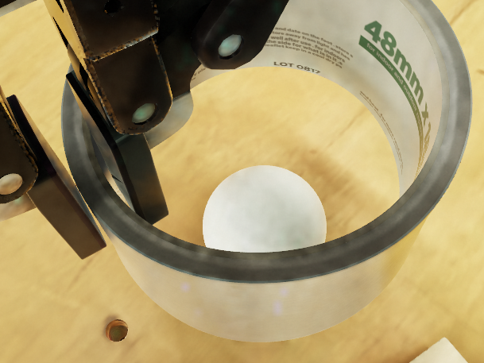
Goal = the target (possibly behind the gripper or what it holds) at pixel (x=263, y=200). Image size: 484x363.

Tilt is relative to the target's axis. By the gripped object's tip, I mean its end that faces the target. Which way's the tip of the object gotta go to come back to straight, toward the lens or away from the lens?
Toward
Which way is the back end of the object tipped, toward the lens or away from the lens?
Toward the lens
